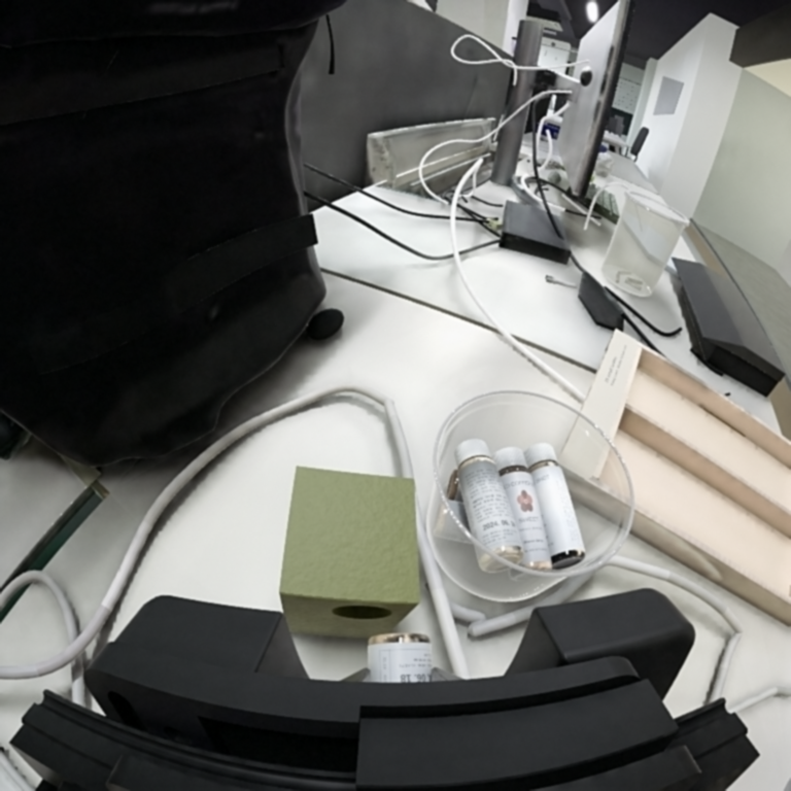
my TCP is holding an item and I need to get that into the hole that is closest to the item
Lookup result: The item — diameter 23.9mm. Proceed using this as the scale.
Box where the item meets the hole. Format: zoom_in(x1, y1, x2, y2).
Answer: zoom_in(300, 530, 500, 730)
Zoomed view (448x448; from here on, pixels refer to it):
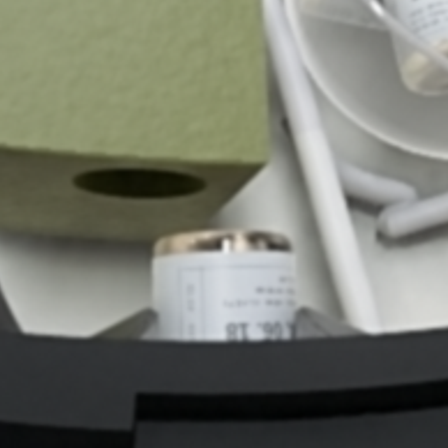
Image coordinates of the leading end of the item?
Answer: (223, 238)
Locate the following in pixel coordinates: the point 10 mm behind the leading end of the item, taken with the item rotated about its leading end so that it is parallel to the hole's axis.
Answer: (224, 293)
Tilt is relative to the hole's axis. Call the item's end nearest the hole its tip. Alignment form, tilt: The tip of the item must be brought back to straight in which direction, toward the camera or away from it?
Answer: The tip must be brought back 2.0° away from the camera.
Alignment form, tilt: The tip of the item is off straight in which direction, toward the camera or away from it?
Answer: The tip is off straight by 2.0° toward the camera.
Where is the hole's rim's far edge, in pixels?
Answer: (141, 198)
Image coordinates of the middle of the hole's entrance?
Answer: (139, 184)
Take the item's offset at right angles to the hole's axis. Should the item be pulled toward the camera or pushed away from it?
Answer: pushed
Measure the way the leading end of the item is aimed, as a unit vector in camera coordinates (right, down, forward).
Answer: [-0.03, -0.74, 0.67]
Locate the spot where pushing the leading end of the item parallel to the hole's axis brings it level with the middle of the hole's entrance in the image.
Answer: (221, 177)
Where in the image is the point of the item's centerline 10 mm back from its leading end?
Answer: (225, 293)
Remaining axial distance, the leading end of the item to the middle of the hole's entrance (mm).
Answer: 11.3 mm
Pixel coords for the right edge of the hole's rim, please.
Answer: (207, 185)
